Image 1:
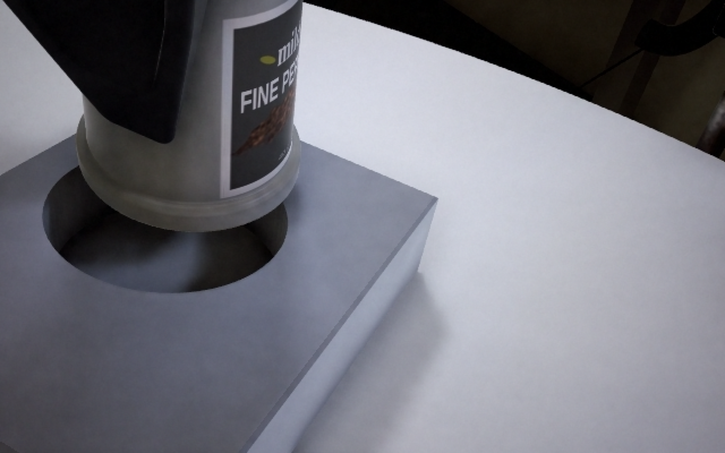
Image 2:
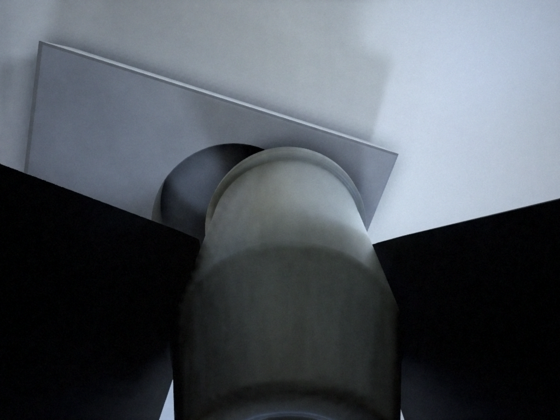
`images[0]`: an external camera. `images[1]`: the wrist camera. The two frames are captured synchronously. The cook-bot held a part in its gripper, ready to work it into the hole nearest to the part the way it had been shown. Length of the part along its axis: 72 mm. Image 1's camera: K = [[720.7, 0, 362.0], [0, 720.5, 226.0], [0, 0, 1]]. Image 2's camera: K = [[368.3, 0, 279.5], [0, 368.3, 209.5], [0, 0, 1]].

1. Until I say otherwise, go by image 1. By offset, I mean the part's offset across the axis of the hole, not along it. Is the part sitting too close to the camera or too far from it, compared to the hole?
Too far
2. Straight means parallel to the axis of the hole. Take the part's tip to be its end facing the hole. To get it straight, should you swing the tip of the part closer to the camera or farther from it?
closer
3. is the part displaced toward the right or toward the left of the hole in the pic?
toward the right
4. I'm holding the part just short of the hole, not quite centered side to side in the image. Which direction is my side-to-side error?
Rightward.
